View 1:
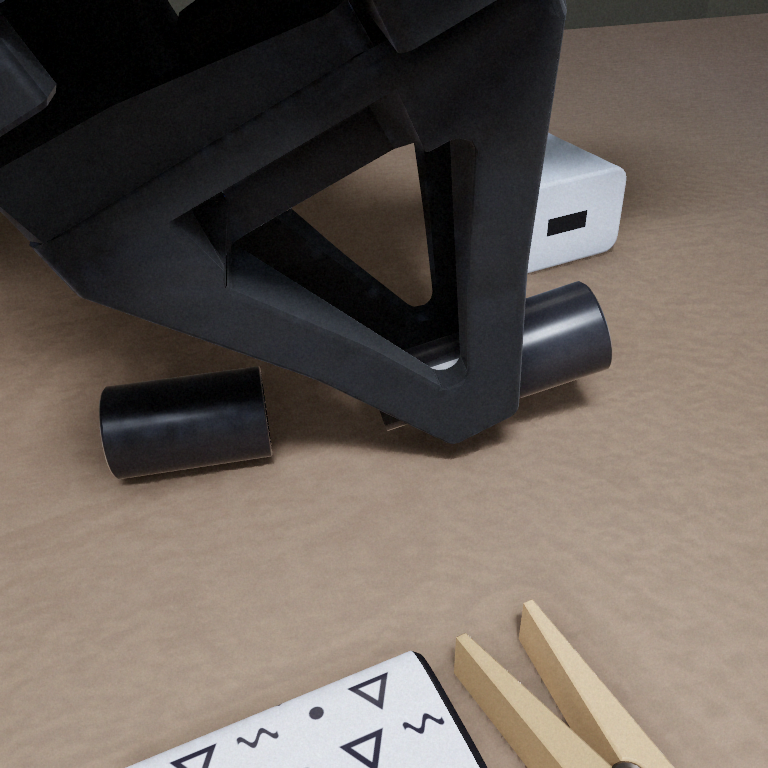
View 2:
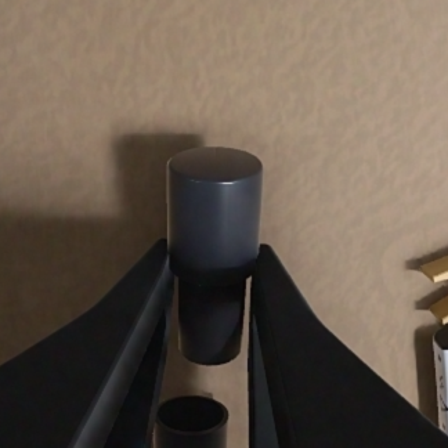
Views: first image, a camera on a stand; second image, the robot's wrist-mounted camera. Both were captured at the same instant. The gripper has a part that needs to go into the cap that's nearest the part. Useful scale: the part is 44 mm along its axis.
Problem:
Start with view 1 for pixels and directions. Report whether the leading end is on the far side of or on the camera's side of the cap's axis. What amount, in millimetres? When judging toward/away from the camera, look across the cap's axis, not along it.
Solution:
5 mm to the camera's side
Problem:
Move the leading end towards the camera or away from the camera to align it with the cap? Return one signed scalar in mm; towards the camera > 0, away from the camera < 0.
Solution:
-5
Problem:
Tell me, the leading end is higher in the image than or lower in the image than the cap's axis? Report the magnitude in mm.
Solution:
0 mm
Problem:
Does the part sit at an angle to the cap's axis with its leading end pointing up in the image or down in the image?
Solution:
Down
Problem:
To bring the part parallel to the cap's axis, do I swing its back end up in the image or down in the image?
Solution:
Down
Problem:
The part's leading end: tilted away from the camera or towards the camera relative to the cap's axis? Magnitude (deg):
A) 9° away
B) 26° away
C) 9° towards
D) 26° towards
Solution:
A
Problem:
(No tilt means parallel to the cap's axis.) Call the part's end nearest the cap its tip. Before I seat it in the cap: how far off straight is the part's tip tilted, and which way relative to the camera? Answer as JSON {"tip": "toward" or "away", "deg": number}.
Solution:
{"tip": "away", "deg": 9}
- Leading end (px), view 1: (376, 397)
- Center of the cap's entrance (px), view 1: (266, 410)
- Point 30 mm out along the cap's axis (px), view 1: (417, 389)
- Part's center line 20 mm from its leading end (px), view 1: (476, 363)
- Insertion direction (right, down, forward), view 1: [-0.98, 0.14, -0.14]
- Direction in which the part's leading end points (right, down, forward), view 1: [-0.95, 0.32, 0.02]
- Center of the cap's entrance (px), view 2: (190, 413)
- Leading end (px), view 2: (210, 345)
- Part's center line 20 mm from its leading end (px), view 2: (212, 271)
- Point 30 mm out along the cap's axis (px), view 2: (192, 303)
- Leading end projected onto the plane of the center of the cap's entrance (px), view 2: (208, 420)
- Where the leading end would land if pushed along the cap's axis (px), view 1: (266, 412)
